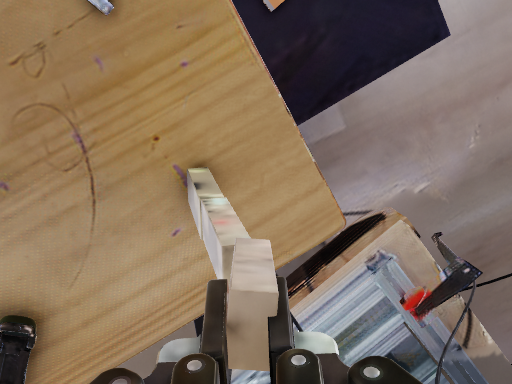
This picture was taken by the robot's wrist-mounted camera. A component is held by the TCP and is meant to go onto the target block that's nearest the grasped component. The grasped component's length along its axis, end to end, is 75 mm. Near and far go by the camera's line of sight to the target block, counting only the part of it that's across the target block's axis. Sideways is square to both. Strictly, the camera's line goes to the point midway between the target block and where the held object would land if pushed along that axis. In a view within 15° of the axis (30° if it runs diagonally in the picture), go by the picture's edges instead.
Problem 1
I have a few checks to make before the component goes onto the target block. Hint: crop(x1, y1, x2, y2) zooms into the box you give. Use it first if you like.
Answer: crop(120, 104, 400, 384)
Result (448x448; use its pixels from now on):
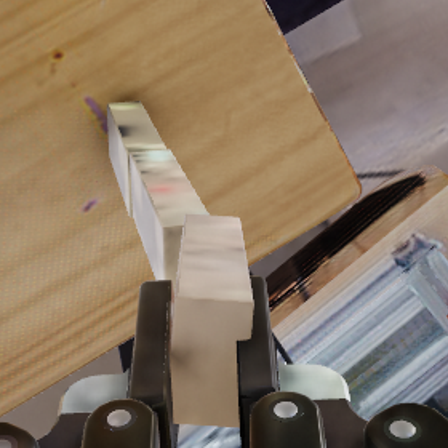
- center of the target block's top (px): (189, 265)

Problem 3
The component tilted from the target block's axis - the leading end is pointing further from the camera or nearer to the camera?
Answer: further

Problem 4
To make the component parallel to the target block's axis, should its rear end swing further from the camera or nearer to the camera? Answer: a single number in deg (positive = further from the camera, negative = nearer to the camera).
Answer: 13
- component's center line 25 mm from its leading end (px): (209, 285)

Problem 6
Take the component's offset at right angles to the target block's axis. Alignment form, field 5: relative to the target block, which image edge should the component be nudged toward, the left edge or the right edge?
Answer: Left edge

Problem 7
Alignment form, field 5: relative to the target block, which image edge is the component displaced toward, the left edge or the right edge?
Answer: Right edge
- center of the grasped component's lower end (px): (208, 259)

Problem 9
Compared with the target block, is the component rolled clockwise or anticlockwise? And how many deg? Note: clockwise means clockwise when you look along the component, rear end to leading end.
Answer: 7° clockwise

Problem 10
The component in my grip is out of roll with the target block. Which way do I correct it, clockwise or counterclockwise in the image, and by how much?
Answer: Counterclockwise, by 7°.
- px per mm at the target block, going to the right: 3.5

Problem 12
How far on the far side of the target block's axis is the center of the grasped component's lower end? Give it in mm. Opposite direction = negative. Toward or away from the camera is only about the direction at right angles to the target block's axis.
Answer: -4

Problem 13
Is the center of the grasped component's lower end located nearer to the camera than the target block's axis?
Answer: yes
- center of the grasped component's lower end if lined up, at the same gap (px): (196, 280)
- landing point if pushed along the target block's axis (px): (201, 245)
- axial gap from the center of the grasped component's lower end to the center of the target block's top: 10 mm
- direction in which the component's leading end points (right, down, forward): [-0.02, -0.12, 0.99]

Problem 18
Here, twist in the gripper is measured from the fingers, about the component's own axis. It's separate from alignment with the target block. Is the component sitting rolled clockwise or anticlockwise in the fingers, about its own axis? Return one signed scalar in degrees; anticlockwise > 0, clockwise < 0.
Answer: -7

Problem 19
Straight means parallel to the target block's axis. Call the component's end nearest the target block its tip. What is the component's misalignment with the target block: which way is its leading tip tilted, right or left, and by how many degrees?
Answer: Right, 6 degrees

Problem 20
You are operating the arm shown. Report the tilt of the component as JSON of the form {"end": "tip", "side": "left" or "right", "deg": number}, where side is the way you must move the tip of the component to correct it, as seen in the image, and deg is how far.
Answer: {"end": "tip", "side": "left", "deg": 6}
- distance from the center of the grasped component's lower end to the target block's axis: 7 mm
